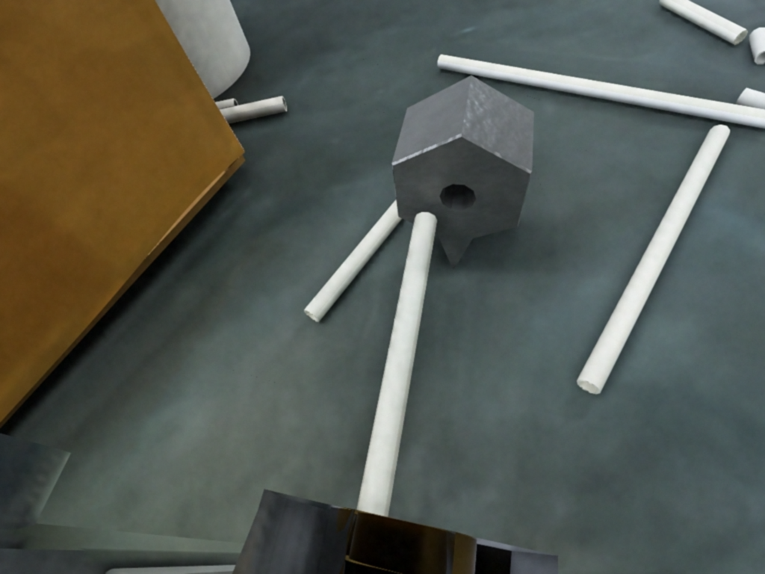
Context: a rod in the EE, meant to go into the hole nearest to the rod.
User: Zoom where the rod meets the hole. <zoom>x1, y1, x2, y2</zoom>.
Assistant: <zoom>330, 160, 500, 330</zoom>
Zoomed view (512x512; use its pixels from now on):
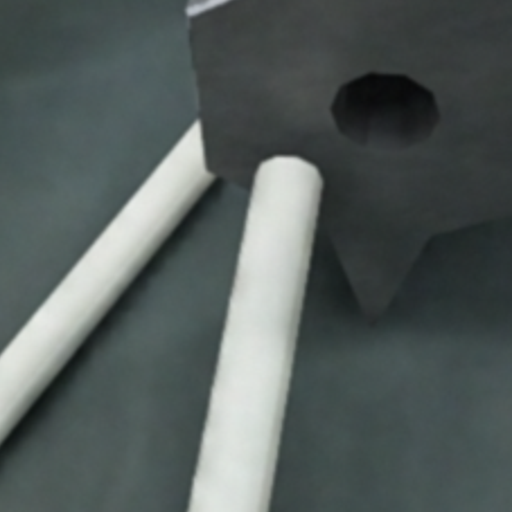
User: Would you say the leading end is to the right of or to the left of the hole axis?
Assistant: left
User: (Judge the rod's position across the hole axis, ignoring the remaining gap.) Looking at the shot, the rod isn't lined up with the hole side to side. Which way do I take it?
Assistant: Right
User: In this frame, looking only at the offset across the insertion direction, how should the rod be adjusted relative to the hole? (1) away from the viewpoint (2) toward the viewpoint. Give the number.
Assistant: 2
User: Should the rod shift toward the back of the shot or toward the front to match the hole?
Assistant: Toward the front
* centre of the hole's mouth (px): (384, 112)
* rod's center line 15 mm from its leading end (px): (260, 335)
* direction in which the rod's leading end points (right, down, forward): [0.19, -0.85, 0.49]
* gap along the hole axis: 4 mm
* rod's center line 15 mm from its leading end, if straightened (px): (258, 331)
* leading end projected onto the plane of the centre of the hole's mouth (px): (296, 140)
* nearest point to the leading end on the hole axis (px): (378, 152)
